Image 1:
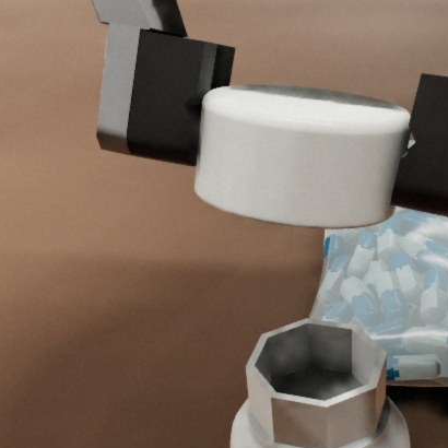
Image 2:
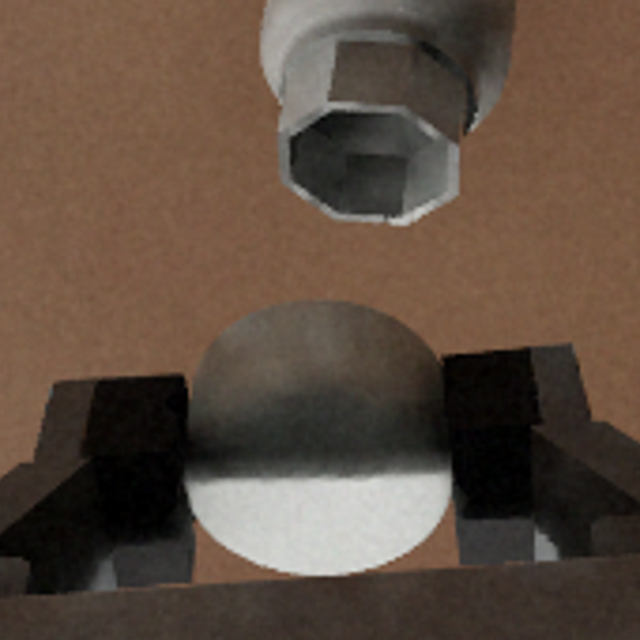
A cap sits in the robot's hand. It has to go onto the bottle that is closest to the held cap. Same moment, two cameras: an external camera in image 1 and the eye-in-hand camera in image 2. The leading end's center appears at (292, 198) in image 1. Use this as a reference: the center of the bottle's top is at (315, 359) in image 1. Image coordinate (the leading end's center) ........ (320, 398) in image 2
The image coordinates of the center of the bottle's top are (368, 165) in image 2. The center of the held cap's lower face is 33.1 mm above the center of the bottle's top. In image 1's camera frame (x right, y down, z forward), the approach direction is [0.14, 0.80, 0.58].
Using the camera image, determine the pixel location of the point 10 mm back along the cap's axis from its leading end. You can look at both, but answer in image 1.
(302, 130)
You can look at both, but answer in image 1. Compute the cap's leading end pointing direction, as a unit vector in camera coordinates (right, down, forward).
[-0.07, 0.91, 0.41]
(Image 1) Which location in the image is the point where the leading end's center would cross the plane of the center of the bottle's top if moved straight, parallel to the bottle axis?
(300, 368)
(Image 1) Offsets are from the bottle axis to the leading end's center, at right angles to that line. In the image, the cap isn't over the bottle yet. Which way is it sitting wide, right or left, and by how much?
Left, 2.7 mm
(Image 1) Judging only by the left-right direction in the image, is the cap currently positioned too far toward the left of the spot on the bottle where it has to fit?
Yes
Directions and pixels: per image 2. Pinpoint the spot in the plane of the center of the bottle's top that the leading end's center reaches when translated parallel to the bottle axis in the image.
(353, 179)
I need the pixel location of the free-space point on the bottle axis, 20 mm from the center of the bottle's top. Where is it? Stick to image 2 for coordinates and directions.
(349, 293)
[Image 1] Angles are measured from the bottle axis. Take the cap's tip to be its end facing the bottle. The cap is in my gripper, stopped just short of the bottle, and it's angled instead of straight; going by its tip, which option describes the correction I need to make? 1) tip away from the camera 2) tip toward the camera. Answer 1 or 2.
1
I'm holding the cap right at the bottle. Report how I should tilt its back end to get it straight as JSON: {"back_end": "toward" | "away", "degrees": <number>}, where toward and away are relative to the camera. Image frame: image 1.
{"back_end": "toward", "degrees": 13}
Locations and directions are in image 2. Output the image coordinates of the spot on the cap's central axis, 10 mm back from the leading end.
(318, 458)
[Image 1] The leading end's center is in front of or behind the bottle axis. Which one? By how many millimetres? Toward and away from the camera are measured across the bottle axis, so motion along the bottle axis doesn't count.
2.2 mm in front
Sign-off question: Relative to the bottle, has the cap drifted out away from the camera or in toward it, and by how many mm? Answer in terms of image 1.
In toward the camera, 2.2 mm
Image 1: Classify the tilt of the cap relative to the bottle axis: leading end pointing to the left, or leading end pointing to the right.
left
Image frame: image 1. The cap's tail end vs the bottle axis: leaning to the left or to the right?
right
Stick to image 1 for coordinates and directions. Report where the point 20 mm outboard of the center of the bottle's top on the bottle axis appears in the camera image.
(312, 263)
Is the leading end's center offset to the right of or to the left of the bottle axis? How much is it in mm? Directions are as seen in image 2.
1.6 mm left
